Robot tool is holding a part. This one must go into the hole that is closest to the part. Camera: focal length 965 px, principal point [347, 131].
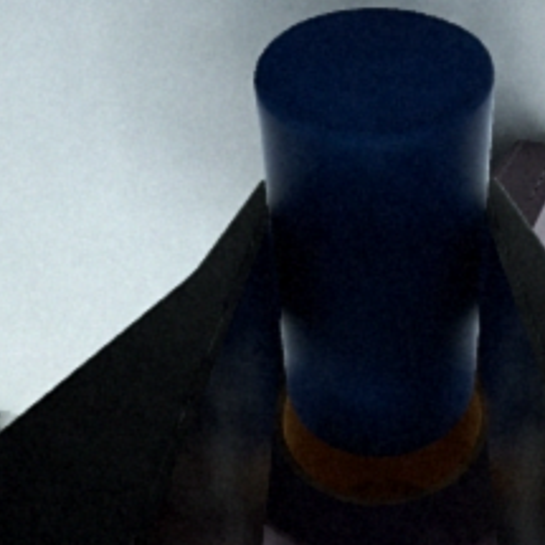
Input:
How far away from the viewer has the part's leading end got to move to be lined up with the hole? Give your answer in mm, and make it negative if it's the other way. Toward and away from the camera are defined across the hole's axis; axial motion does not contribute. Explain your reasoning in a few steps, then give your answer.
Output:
Leading end at [381, 381], hole at [382, 412]
Gap along the axis ≈ 1.1 mm
Pushed straight in, it lands at [381, 385]
Its miss has a component of 26.7 px away from the viewer
Scale that way ≈ 4.9 px/mm
Offset = 26.7 / 4.9 = 5.4 mm
Answer: -5.4
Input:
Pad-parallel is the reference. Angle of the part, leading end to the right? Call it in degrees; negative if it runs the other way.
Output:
0
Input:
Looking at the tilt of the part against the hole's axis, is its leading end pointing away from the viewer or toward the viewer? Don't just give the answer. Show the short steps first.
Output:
If it were straight, the part would be seen about 42° from end-on
It's seen about 39° from end-on
Its back end leans 42 - 39 = 3° toward the viewer, so its leading end points away from the viewer
Answer: away
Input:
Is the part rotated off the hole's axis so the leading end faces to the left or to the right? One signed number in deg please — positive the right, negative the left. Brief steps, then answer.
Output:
Leading end at [381, 381]
50 mm back along its center line: [376, 134]
If it were straight, that would be at [370, 120]
The difference has a component of 5.7 px to the right
At about 7.61 px/mm, that's 5.7 / 7.61 = 0.7 mm
Its back end leans asin(0.7 / 50) = 1° that way, so its leading end points to the left
Answer: -1
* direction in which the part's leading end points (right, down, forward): [0.03, 0.80, 0.60]
